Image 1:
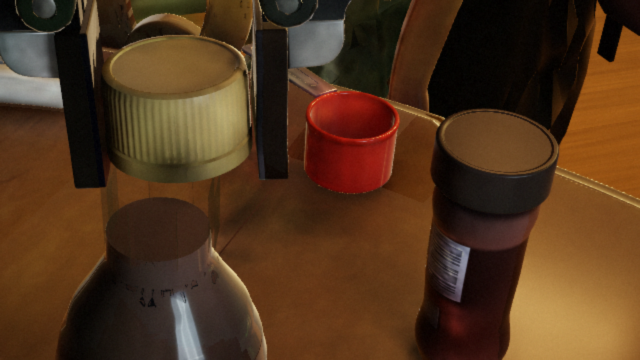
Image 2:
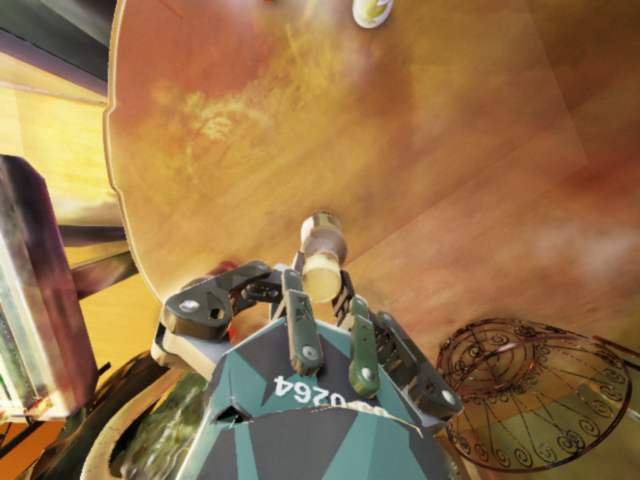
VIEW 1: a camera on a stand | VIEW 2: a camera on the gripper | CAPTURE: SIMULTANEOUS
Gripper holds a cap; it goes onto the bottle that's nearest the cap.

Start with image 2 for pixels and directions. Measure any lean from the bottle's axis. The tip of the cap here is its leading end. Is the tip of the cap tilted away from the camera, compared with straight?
No
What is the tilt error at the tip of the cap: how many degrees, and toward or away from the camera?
5° toward the camera
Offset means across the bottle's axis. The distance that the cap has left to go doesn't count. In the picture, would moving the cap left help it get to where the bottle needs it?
No
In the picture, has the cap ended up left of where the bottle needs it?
Yes
